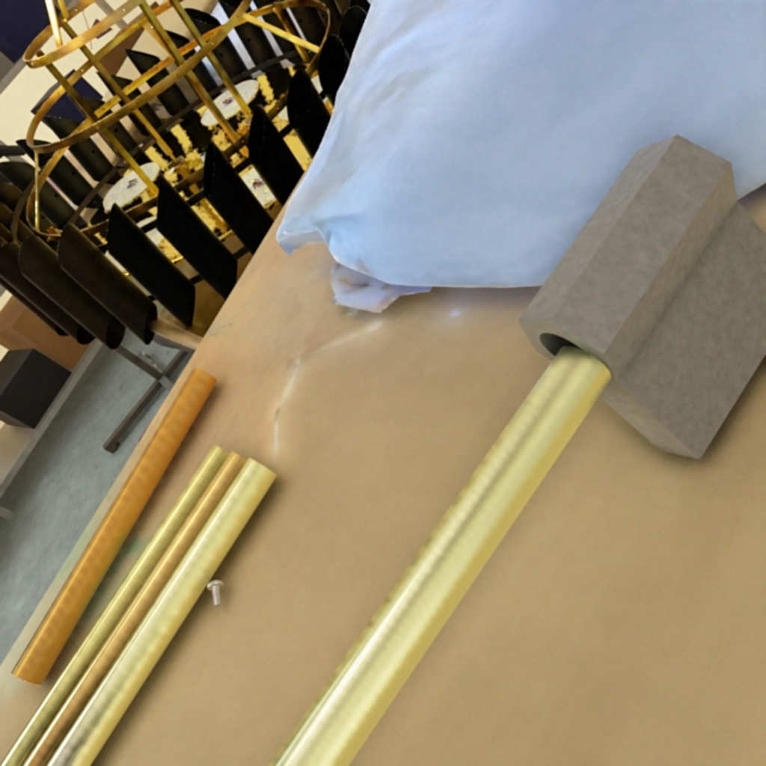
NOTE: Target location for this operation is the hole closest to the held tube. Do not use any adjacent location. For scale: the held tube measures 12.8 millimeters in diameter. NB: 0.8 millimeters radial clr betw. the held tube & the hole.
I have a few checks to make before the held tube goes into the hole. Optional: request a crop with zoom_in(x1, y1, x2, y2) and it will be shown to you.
zoom_in(400, 330, 650, 580)
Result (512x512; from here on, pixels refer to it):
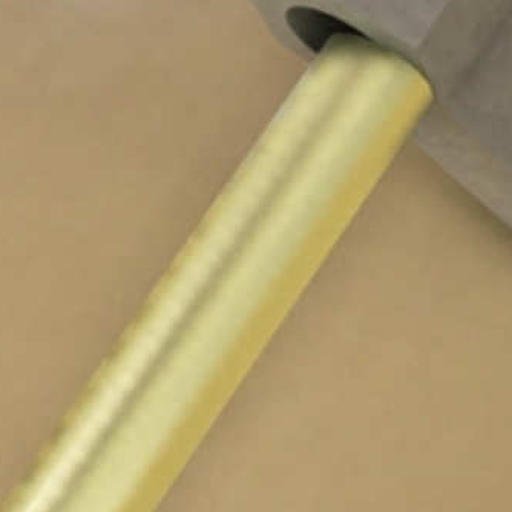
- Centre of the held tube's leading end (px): (379, 69)
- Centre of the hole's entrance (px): (341, 45)
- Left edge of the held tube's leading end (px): (329, 37)
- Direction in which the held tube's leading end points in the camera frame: [0.59, -0.79, 0.17]

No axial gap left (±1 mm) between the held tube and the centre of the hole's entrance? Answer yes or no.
Yes
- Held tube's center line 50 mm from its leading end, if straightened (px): (122, 451)
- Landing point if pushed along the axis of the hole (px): (382, 65)

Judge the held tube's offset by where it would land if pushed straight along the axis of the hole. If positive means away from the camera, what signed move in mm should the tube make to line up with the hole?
+1.7 mm

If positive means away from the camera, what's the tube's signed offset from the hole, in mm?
-1.7 mm

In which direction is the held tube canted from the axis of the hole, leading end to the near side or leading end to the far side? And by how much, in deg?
Far side, 1°

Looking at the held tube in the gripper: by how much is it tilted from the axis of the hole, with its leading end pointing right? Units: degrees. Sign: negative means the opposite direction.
+1
